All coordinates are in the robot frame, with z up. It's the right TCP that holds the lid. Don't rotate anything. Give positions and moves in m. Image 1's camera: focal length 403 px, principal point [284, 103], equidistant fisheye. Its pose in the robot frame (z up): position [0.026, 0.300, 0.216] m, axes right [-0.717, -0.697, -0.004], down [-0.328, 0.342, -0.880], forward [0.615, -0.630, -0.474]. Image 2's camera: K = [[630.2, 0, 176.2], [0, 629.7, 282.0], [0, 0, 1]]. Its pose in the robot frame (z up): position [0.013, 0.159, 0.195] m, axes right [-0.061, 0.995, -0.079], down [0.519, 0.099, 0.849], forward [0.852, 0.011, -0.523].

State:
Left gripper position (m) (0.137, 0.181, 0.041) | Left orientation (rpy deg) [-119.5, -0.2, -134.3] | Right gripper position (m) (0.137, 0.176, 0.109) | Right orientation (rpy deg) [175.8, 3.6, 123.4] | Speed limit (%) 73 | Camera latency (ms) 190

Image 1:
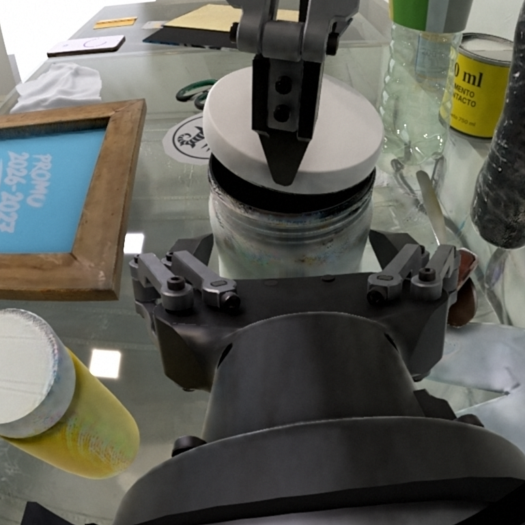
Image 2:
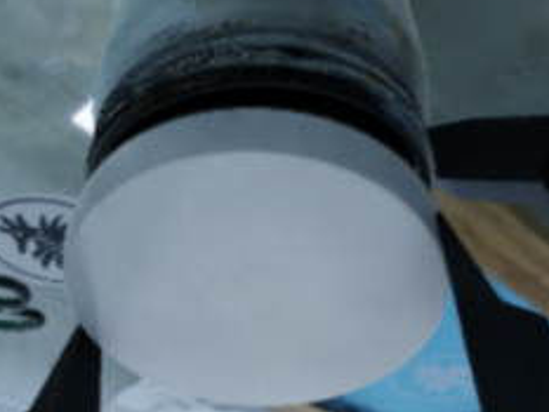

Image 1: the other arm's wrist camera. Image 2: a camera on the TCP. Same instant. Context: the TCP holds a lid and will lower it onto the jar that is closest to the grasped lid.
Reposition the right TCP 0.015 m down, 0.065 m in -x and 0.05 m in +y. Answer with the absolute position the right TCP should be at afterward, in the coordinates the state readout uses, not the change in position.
(0.072, 0.226, 0.094)
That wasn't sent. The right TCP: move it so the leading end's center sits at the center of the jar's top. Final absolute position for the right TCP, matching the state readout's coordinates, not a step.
(0.137, 0.177, 0.093)
